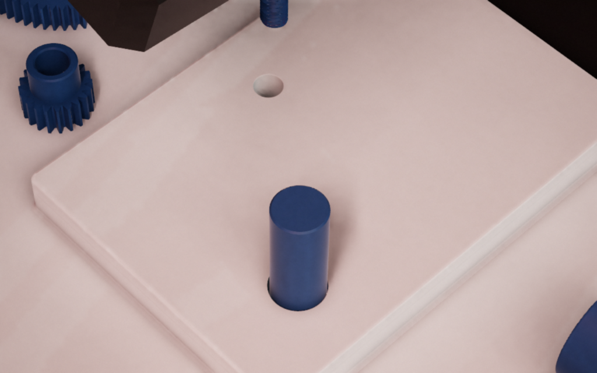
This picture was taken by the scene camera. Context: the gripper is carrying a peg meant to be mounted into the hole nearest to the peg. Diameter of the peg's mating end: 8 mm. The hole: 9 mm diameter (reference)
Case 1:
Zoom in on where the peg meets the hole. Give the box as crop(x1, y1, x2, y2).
crop(180, 0, 330, 150)
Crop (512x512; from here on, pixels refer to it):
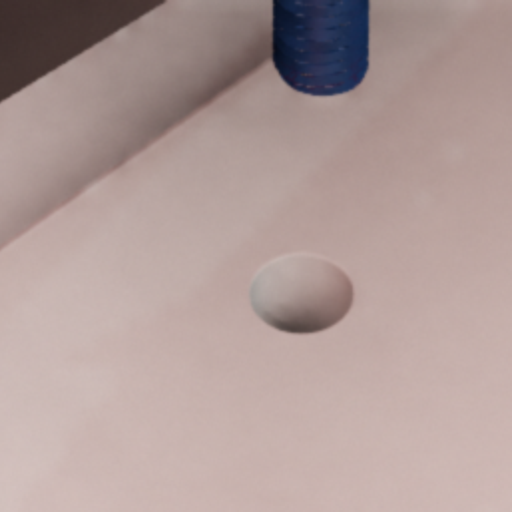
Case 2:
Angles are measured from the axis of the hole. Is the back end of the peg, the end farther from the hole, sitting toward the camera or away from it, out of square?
Away from it
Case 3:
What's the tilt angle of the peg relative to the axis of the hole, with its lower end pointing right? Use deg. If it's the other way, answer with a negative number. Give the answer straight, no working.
0
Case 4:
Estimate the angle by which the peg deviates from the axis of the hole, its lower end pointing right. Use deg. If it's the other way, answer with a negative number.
0
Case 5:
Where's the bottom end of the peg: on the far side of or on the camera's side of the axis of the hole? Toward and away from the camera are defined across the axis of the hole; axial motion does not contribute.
camera's side
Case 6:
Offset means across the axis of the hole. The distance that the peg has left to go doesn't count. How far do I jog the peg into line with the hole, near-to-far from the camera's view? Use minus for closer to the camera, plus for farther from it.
+1.1 mm
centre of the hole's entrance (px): (301, 292)
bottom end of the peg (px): (320, 64)
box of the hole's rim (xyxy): [251, 254, 351, 331]
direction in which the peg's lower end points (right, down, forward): [-0.02, 0.68, 0.73]
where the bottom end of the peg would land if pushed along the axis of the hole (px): (320, 302)
